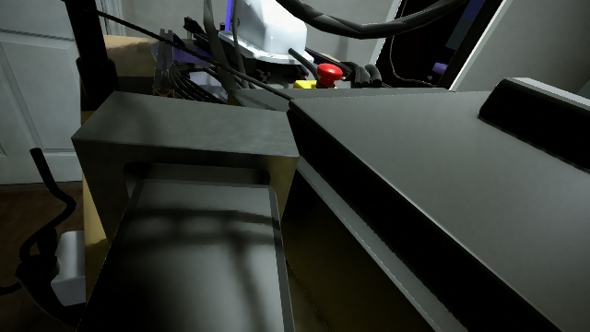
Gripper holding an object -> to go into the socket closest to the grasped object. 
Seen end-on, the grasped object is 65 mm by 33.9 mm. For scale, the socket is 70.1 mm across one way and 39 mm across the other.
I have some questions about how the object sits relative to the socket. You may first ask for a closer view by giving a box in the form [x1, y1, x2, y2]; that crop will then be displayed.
[50, 2, 380, 332]
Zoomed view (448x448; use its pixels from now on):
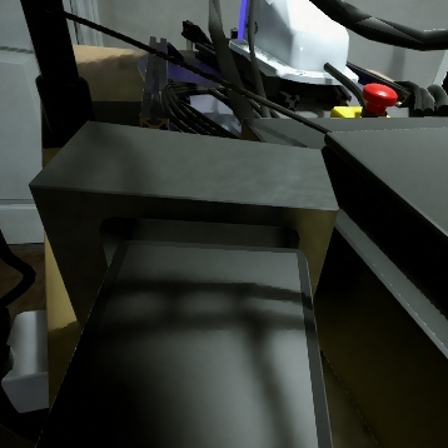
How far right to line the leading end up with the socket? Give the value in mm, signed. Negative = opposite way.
-4.5
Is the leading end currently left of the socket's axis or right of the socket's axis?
right
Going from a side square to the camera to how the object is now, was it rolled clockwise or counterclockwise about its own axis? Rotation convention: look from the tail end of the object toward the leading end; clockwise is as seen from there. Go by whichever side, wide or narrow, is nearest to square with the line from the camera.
counterclockwise
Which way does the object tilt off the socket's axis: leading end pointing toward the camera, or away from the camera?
toward
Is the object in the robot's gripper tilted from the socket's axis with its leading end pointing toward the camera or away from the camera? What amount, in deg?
toward, 3.8°
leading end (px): [218, 269]
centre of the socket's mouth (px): [206, 260]
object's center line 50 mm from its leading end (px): [203, 406]
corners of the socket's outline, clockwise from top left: [95, 215], [302, 228], [288, 293], [113, 292]
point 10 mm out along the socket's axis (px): [204, 279]
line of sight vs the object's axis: 50.1°
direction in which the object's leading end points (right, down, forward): [-0.16, -0.67, 0.72]
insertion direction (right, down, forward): [-0.17, -0.62, 0.76]
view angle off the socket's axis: 45.1°
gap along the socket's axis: 5.0 mm
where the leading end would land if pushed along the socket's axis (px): [219, 260]
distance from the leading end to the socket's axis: 4.6 mm
